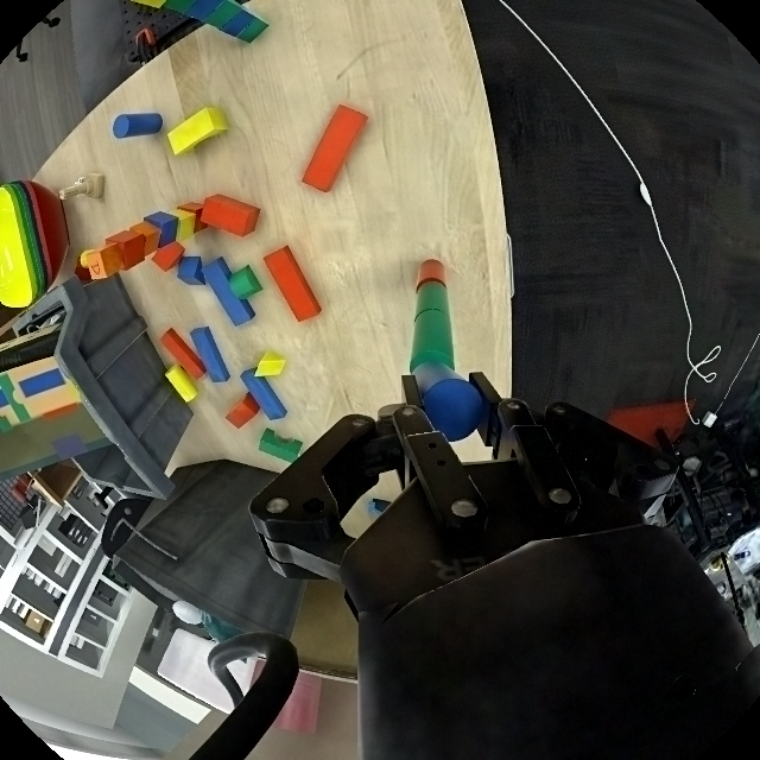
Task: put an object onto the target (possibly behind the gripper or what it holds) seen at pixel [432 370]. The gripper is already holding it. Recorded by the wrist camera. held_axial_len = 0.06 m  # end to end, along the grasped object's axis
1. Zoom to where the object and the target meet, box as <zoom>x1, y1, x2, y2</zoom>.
<zoom>320, 280, 540, 500</zoom>
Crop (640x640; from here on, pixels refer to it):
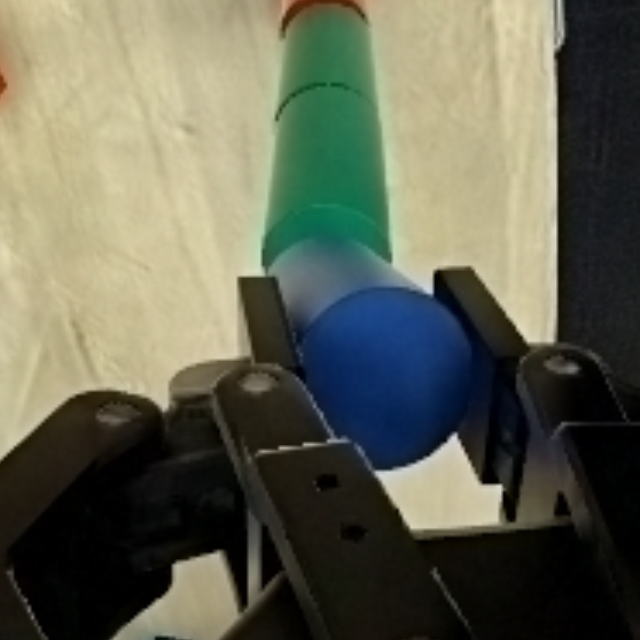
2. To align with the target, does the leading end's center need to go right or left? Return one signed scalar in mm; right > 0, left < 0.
-0.4
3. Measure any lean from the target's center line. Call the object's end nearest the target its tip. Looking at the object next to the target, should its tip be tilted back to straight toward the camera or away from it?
Its tip should be tilted back toward the camera.
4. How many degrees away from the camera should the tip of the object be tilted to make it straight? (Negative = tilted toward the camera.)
-27°
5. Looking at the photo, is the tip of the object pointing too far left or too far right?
It's pointing too far left.
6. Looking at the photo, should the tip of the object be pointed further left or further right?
It should be pointed further right.
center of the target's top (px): [326, 261]
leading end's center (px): [326, 304]
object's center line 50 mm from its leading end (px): [372, 366]
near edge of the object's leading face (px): [323, 235]
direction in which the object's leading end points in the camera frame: [0.00, -0.18, 0.98]
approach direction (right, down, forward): [0.14, -0.60, 0.79]
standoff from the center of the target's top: 15.3 mm
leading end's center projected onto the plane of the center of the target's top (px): [328, 262]
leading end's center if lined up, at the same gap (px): [324, 303]
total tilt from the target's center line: 28°
